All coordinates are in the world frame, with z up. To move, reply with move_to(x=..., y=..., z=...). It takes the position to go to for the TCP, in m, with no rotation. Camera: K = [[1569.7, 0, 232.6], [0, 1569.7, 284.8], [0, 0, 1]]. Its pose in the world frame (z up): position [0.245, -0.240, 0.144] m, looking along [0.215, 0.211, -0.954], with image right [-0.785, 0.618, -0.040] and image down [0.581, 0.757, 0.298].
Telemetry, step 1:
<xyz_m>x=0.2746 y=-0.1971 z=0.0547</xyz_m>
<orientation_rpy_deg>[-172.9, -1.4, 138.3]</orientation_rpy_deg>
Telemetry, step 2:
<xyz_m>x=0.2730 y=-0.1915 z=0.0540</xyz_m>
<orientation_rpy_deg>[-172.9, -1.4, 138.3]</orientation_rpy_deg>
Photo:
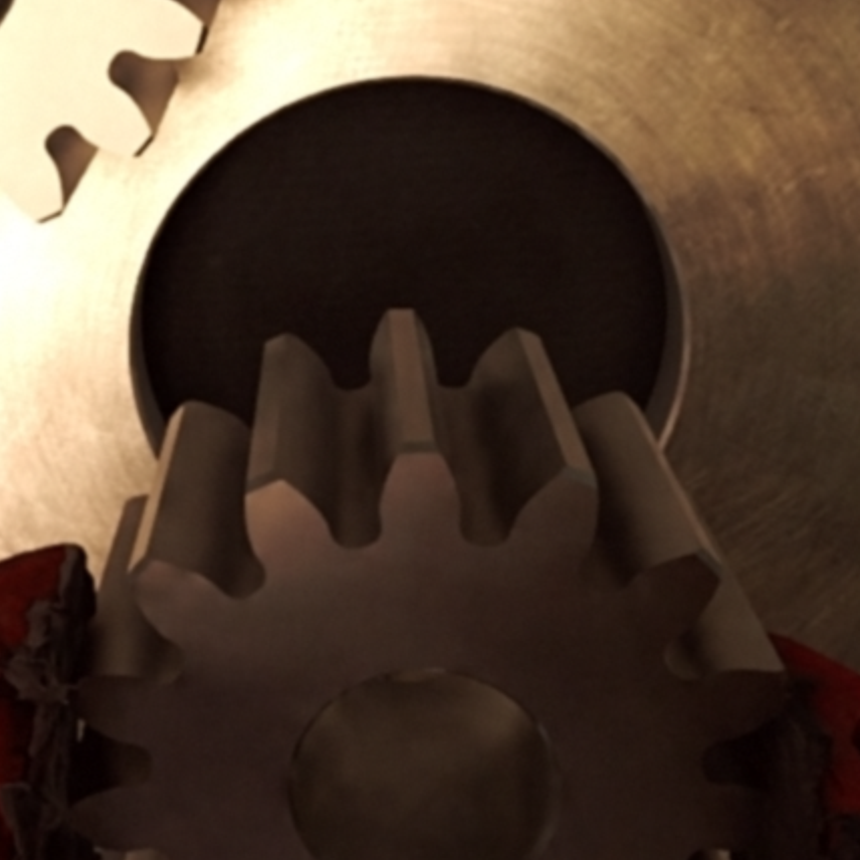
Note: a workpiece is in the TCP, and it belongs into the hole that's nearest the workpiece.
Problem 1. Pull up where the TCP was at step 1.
x=0.2746 y=-0.1971 z=0.0547
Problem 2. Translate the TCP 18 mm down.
move_to(x=0.2730, y=-0.1915, z=0.0360)
